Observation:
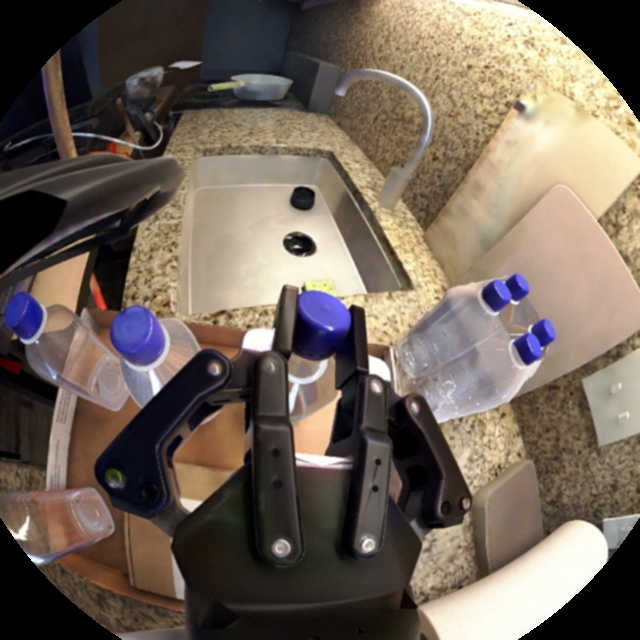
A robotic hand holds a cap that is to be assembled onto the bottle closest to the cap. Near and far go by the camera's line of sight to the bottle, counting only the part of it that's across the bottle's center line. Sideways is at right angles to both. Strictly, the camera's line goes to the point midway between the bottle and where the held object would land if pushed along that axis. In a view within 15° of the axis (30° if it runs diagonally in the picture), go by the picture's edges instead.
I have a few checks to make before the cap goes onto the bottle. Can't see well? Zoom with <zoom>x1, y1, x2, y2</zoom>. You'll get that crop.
<zoom>250, 290, 350, 390</zoom>
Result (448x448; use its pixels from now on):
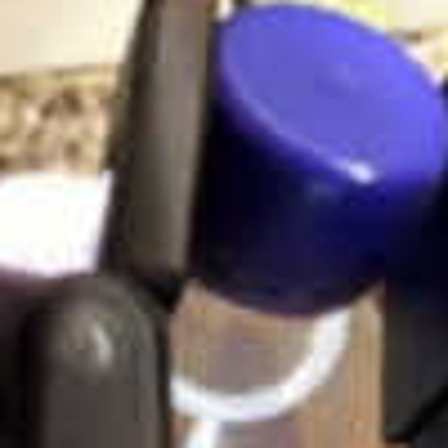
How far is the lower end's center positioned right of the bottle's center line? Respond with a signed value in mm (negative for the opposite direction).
-0.5
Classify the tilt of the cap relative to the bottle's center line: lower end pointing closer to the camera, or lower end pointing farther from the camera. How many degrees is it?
20° closer
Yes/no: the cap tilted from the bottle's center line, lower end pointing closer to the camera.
yes
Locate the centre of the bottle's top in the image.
(255, 246)
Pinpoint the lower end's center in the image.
(264, 219)
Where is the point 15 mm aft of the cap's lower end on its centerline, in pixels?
(312, 126)
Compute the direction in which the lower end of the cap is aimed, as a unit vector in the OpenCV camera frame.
[-0.37, 0.70, 0.61]
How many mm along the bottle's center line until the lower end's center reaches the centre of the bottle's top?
7.7 mm
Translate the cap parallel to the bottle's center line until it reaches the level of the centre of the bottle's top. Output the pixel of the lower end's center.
(250, 245)
